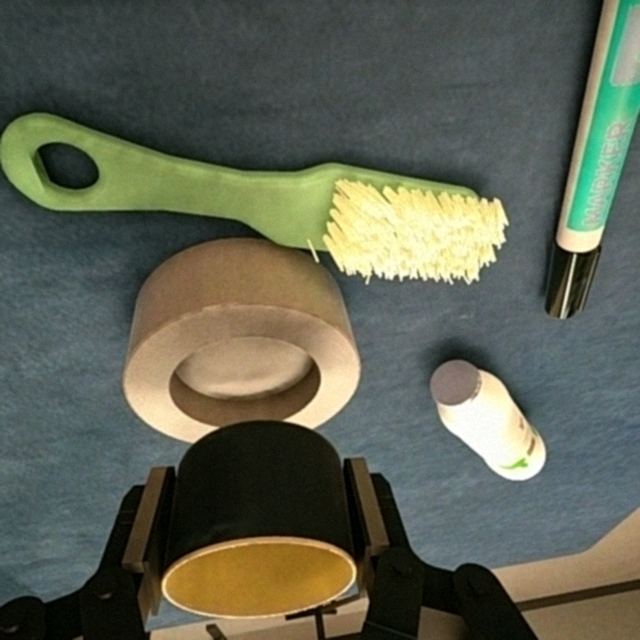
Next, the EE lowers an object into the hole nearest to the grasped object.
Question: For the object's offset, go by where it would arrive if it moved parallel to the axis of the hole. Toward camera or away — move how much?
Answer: 4.5 mm toward the camera.

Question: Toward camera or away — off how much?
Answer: 4.5 mm away from the camera.

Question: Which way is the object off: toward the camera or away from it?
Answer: Away from the camera, 4.5 mm.

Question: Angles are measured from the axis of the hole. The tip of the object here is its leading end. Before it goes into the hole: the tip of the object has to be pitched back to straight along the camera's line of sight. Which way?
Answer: Toward the lens

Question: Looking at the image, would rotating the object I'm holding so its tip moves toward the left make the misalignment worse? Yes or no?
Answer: No

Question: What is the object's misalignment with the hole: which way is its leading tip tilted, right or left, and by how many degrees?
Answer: Right, 4 degrees

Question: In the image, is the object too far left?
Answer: No
